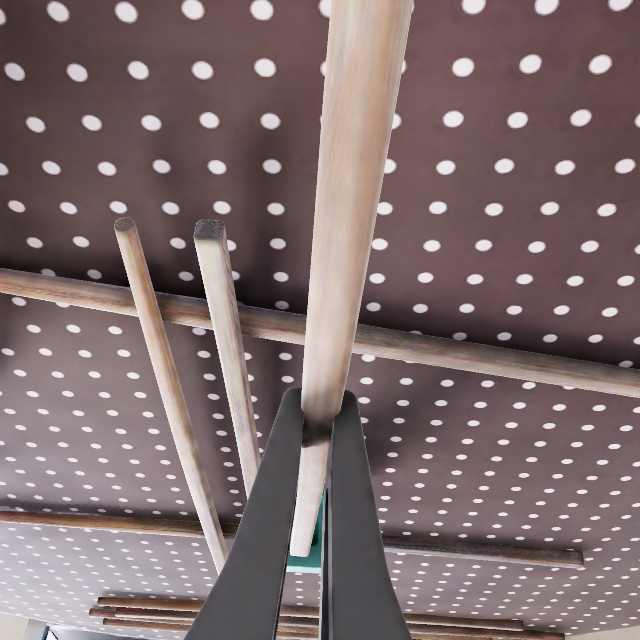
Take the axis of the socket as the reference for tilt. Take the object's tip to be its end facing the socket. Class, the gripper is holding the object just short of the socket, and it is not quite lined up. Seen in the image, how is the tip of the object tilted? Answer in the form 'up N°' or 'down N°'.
down 5°
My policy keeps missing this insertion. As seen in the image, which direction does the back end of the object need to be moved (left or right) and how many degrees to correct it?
Left, 4 degrees
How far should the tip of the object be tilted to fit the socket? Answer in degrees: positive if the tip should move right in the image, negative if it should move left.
+4°
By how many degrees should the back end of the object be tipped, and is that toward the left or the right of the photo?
4°, toward the left.
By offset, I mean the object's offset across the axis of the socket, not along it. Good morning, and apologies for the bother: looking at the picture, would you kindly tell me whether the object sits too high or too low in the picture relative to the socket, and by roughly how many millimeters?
Too low, by 5.6 mm
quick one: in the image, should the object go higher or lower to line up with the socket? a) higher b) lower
a
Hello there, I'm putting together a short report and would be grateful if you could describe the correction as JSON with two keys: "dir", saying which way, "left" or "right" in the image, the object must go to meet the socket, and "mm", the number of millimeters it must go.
{"dir": "right", "mm": 1.3}
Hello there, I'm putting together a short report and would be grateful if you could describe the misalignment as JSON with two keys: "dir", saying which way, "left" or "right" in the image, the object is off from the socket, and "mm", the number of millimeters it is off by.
{"dir": "left", "mm": 1.3}
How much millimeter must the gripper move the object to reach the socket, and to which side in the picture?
1.3 mm to the right
